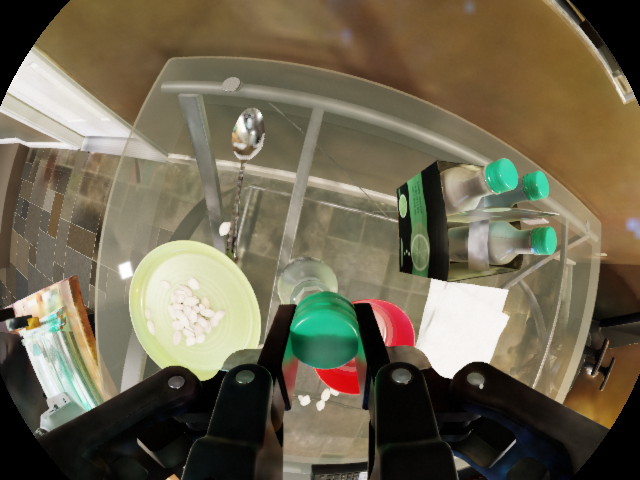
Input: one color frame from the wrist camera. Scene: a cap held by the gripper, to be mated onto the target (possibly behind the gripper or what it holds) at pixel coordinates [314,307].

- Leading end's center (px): (325,320)
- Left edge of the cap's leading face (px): (293,318)
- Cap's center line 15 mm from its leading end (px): (324,341)
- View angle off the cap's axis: 29.7°
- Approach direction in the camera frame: [-0.10, 0.04, 0.99]
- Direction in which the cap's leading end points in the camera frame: [0.04, -0.18, 0.98]

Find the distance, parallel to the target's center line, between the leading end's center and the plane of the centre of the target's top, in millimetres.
Hard to tell from nearly end-on: about 26 to 40 mm. A side view would help.
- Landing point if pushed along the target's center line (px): (318,302)
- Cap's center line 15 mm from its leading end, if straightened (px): (331,332)

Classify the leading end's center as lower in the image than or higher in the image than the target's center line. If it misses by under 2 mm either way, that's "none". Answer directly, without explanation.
Higher

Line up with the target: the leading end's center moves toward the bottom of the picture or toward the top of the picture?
Down

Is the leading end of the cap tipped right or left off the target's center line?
Right

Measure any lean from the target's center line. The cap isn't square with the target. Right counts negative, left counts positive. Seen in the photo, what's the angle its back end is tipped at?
8.1°

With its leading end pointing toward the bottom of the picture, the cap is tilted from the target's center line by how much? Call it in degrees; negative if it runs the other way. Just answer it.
-12.6

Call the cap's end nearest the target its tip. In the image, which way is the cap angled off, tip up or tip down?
Tip up
